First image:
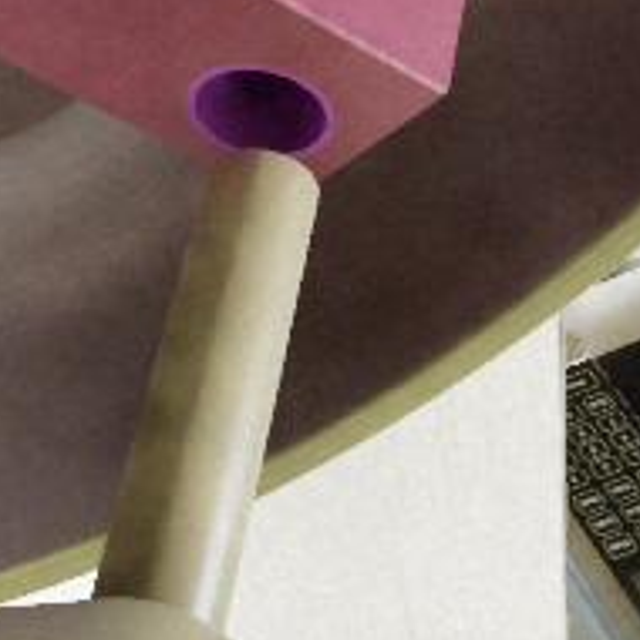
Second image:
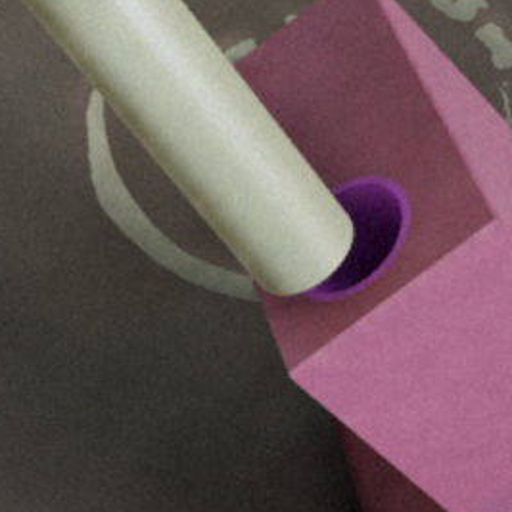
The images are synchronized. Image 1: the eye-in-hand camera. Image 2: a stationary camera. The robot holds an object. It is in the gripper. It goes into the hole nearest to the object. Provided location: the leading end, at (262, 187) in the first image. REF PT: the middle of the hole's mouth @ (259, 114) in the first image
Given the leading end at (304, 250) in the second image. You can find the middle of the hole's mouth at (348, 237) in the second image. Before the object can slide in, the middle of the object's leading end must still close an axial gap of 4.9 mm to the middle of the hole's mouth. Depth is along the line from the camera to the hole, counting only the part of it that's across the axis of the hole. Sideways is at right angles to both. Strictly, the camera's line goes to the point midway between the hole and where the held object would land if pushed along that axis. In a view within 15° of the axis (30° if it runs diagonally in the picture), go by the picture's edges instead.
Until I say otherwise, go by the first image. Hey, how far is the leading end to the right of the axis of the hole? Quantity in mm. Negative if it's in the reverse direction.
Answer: 1.8

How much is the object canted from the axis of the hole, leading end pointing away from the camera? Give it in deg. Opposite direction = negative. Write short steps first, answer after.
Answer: If it were straight, the object would be seen about 56° from end-on
It's seen about 49° from end-on
Its back end leans 56 - 49 = 7° nearer to the camera, so its leading end points further from the camera
=> 7

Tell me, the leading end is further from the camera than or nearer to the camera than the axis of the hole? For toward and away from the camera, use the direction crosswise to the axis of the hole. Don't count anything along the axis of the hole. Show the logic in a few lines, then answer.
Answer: The first image: leading end at (262, 187), hole at (259, 114)
The second image: leading end at (304, 250), hole at (348, 237)
Let g be the gap along the axis, d the offset away from the first image's camera, and s the offset to the right in the first image
s ≈ 1.8 mm
In the first image it looks 6.2 mm out along the axis: 0.8 g + 0.6 d - 0.01 s = 6.2
In the second image it looks 3.5 mm across the axis (down is positive): 0.98 d - 0.17 s = 3.5
Solving: g = 4.9 mm, d = 3.9 mm
=> Further
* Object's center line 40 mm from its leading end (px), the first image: (161, 596)
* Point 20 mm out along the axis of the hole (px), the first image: (210, 307)
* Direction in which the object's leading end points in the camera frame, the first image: [0.26, -0.81, 0.52]
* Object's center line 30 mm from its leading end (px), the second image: (126, 29)
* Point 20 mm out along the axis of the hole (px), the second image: (221, 118)
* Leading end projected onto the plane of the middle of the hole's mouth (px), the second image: (334, 277)
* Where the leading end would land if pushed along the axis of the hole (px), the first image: (273, 143)

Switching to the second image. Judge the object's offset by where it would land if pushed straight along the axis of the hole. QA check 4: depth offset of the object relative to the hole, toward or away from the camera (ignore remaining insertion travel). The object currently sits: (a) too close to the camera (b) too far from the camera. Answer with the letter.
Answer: a

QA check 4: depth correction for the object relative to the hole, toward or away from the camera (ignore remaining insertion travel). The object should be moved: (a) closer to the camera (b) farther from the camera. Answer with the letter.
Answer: b
